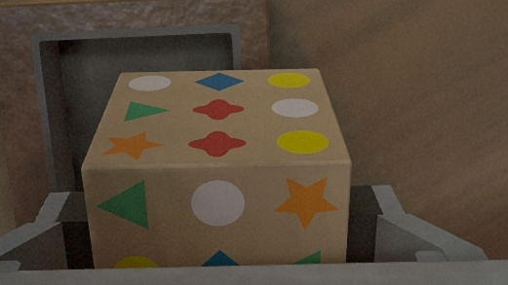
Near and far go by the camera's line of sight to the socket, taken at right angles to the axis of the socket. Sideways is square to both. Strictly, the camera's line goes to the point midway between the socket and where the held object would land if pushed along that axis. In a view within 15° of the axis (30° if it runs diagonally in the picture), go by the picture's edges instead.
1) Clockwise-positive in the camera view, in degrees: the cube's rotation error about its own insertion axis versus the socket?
2°
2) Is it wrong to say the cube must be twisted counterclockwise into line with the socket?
No
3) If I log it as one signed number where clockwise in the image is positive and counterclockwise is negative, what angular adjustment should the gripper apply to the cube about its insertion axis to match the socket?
-2°
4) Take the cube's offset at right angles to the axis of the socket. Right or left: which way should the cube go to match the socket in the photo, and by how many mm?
Left, 24.6 mm
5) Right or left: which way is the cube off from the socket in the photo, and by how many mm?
Right, 24.6 mm
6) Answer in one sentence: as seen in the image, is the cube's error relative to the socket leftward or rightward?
Its error is rightward.
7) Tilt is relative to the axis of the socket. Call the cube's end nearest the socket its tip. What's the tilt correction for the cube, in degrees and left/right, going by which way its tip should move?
7° right
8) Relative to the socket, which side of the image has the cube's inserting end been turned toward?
Left
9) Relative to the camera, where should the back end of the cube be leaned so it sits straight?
Toward the camera
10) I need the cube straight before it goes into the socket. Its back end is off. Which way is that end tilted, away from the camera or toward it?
Away from the camera.
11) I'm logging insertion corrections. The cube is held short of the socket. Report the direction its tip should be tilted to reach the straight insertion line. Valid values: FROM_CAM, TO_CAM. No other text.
FROM_CAM
